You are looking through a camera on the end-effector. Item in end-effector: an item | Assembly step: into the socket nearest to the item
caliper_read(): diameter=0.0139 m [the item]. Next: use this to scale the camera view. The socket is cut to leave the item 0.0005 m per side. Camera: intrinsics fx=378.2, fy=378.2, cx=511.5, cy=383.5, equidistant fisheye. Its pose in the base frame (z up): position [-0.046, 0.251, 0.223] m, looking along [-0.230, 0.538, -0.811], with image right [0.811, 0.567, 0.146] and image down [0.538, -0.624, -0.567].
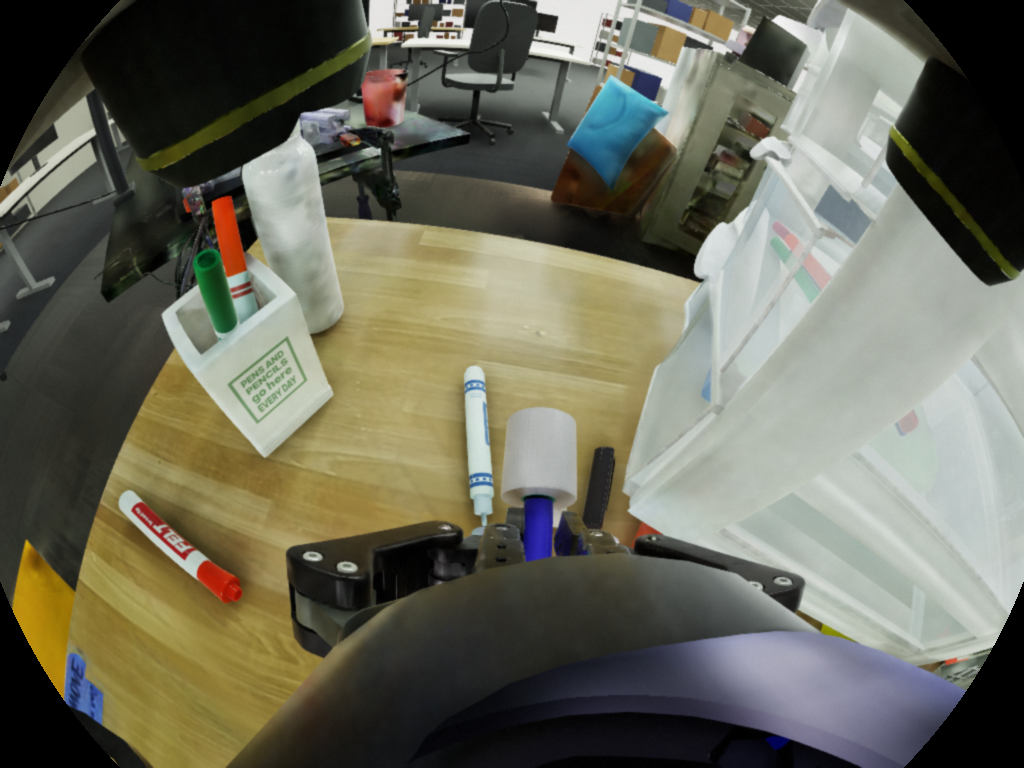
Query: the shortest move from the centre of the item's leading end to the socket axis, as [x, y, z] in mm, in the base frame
[0.4, 0.3, -3.4]

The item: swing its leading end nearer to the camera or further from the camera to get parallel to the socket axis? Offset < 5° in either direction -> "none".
none

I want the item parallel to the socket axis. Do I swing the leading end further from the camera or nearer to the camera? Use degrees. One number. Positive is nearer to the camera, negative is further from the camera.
-0.2

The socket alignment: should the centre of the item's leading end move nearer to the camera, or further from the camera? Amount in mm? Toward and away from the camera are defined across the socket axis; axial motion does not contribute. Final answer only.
Further, 3.4 mm

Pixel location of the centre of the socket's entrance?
(538, 499)

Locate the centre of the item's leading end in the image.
(538, 502)

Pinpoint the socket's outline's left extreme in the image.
(522, 499)

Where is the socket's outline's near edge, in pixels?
(538, 494)

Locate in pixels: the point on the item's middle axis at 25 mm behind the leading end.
(535, 554)

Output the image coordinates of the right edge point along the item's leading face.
(553, 503)

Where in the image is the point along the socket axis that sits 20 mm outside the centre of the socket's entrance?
(536, 540)

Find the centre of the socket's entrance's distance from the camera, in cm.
18.3 cm

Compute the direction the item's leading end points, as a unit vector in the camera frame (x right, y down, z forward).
[0.07, -0.81, 0.58]

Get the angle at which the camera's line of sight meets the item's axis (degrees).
72.4°

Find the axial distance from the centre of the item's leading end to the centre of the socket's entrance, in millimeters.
2.4 mm

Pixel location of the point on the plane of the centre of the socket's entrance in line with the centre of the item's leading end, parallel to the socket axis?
(538, 497)

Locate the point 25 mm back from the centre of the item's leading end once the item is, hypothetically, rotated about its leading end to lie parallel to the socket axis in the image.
(535, 554)
